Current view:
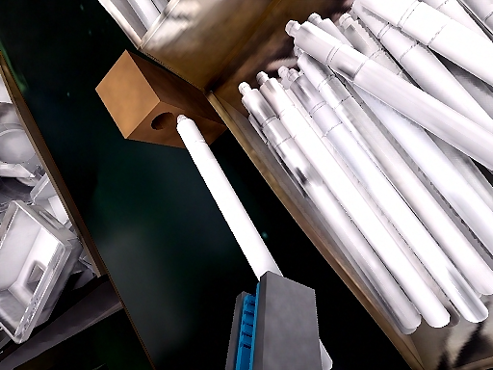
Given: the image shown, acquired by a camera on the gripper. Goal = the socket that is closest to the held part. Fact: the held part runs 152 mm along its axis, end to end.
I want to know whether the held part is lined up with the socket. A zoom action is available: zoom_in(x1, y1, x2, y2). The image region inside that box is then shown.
zoom_in(130, 70, 230, 170)
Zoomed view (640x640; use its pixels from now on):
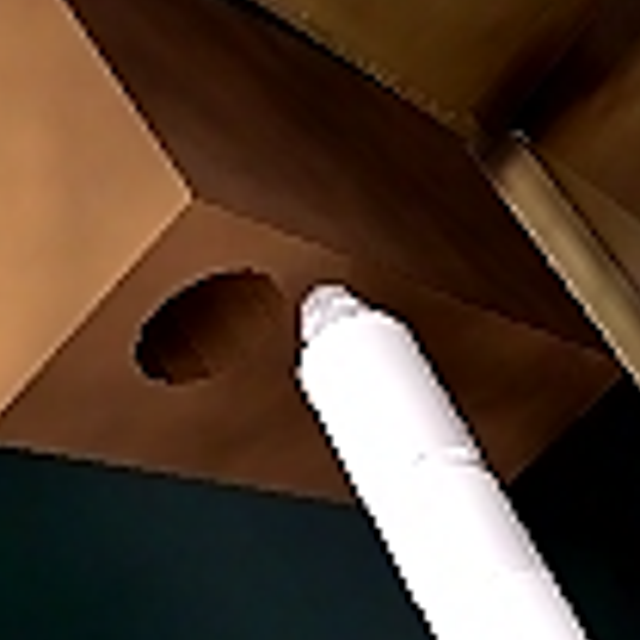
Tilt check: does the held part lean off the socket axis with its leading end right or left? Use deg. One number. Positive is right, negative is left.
4
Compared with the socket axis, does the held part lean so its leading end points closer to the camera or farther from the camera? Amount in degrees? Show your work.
If it were straight, the held part would be seen about 59° from end-on
It's seen about 43° from end-on
Its rear end leans 59 - 43 = 16° closer to the camera, so its leading end points farther from the camera
=> farther, 16°
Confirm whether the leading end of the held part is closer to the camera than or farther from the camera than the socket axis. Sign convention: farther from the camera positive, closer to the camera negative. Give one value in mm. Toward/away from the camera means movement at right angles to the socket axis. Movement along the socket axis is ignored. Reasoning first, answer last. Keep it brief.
Leading end at (327, 307), socket at (211, 328)
Gap along the axis ≈ 1.8 mm
Pushed straight in, it lands at (318, 294)
Its miss has a component of 28.1 px farther from the camera
Scale that way ≈ 5.69 px/mm
Offset = 28.1 / 5.69 = 4.9 mm
=> 4.9
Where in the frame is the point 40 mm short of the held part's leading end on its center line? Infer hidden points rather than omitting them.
(484, 591)
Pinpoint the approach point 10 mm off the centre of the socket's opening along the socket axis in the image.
(262, 407)
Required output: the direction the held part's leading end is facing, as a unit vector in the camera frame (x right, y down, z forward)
[-0.46, -0.74, 0.48]
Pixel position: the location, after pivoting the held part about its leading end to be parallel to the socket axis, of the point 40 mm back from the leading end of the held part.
(539, 625)
